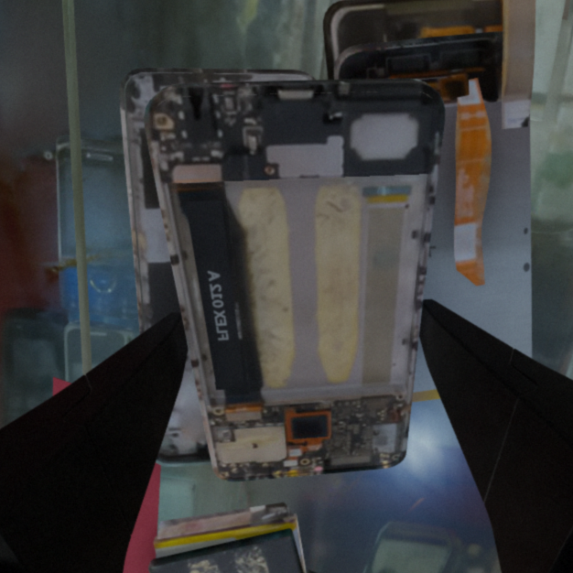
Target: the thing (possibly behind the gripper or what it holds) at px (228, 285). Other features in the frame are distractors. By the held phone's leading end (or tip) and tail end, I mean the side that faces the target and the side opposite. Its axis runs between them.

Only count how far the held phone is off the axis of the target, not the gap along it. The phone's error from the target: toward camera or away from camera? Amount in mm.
Toward camera, 7.2 mm.

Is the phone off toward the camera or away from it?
toward

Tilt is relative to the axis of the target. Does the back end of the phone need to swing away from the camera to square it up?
No

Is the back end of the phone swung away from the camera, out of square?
Yes

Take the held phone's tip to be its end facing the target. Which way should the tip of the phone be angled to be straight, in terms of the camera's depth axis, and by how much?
Away from the camera, 15.4°

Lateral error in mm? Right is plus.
26.4 mm

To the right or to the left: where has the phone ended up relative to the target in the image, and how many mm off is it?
To the right, 26.4 mm

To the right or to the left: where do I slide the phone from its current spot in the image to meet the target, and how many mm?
To the left, 26.4 mm

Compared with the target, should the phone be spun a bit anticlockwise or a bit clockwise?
clockwise

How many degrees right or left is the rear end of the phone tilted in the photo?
4.3° right.

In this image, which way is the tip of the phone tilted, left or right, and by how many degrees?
Left, 4.3 degrees
